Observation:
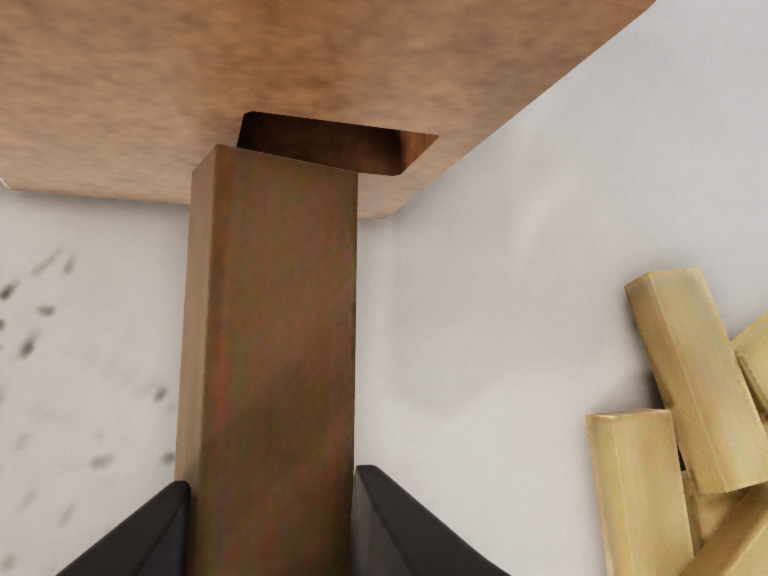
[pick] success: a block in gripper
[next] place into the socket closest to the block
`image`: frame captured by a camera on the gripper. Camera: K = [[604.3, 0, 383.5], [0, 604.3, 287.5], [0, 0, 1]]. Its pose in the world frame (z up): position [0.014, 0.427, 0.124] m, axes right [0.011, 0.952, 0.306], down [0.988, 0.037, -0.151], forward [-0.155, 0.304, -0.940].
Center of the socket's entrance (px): (332, 148)
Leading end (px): (275, 170)
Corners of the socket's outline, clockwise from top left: (245, 110), (441, 135), (398, 176), (233, 159)
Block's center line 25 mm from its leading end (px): (272, 333)
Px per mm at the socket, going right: 6.4
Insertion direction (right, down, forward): [-0.01, -0.99, 0.16]
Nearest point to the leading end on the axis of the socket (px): (332, 172)
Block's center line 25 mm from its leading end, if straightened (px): (272, 333)
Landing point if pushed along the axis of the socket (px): (276, 145)

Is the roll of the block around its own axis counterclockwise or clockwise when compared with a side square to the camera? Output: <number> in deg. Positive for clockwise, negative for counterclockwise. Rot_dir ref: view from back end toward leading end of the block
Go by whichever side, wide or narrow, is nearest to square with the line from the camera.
22

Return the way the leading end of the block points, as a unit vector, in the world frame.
[-1.00, 0.00, 0.00]

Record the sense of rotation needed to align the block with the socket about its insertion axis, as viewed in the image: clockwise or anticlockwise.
anticlockwise

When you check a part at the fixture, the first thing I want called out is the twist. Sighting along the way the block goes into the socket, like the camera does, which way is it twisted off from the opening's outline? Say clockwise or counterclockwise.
clockwise

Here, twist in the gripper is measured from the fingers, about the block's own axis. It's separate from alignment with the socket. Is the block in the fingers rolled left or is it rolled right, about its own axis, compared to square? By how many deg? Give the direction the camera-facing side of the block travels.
23 degrees right

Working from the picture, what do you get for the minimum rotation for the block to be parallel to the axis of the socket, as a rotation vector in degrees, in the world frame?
[0, 0, 0]

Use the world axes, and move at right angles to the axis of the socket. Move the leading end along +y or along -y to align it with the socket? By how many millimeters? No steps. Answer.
8.5 mm +y
